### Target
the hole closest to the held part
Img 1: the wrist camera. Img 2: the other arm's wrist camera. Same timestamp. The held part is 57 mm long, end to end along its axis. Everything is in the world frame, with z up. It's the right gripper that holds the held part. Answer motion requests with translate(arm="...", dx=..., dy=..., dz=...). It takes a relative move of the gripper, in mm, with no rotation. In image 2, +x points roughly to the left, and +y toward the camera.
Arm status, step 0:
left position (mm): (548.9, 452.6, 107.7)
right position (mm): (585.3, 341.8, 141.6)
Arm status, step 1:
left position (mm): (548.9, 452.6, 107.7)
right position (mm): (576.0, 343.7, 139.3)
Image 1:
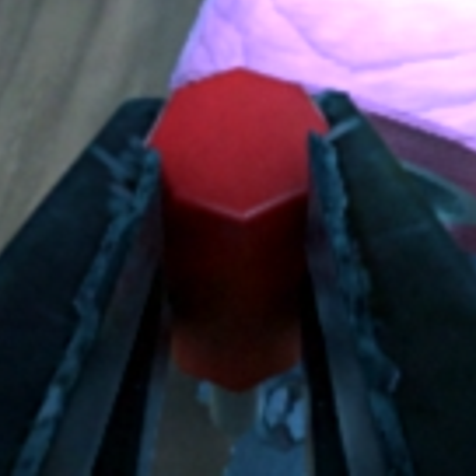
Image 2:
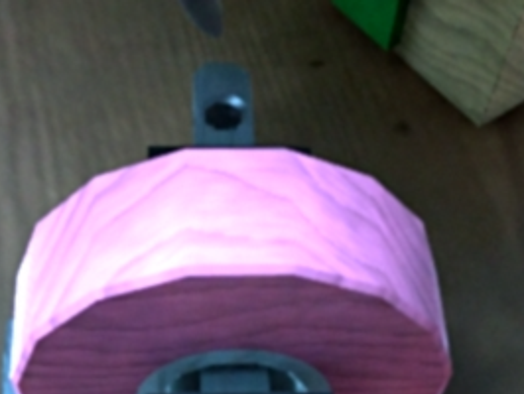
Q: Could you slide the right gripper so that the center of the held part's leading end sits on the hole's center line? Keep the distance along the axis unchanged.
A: translate(arm="right", dx=-1.9, dy=3.8, dz=0.0)
